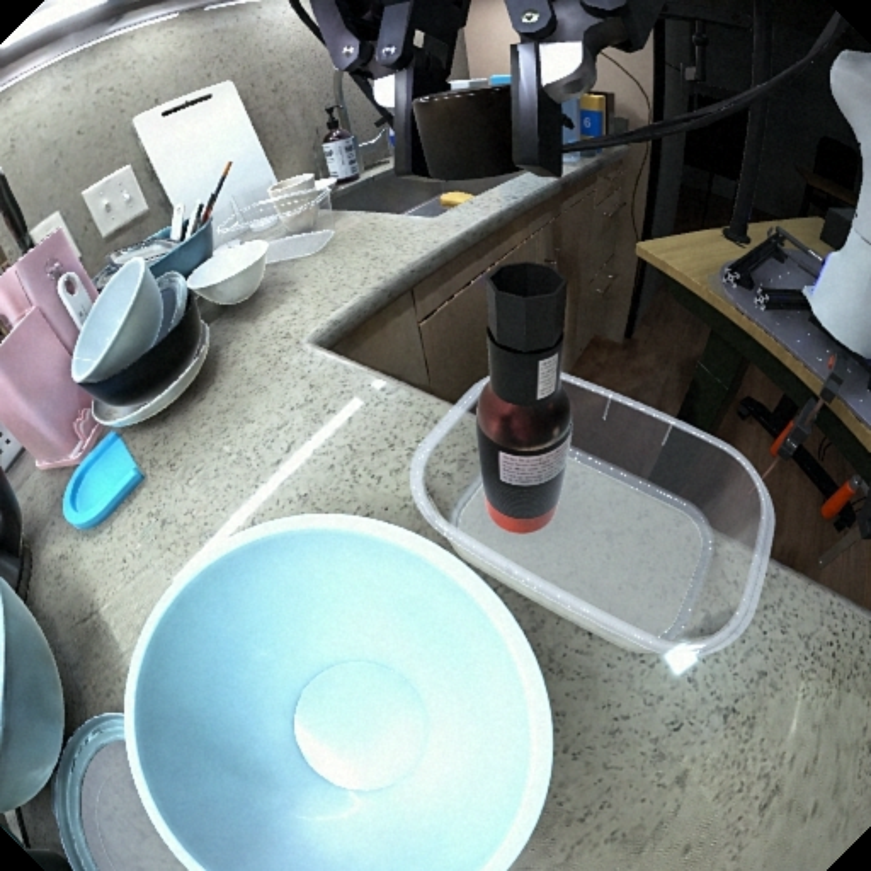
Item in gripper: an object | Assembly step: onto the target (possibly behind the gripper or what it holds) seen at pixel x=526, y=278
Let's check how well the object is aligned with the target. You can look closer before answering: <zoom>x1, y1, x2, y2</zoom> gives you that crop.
<zoom>360, 30, 670, 340</zoom>
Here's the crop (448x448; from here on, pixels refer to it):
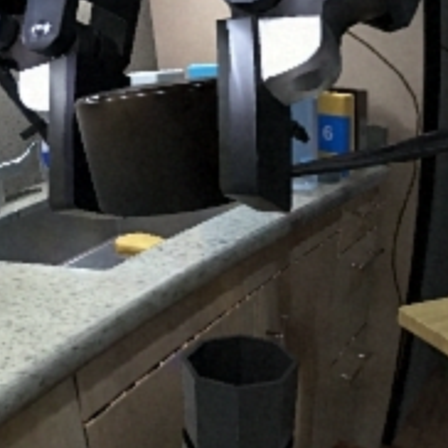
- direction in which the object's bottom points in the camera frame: [0.22, 0.63, 0.75]

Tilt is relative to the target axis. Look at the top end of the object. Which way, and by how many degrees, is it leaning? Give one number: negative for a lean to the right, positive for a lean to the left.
+5.3°

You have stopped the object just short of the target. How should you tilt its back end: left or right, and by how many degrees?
Right, 5.3°
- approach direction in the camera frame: [0.13, 0.63, 0.76]
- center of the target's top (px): [239, 359]
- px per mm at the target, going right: 4.1
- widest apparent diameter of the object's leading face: 159 px
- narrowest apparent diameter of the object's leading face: 33 px
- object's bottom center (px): [178, 195]
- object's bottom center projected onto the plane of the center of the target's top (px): [190, 355]
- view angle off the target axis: 61.6 deg
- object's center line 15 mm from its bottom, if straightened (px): [172, 130]

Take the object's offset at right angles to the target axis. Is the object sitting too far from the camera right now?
Yes

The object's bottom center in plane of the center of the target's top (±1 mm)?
no
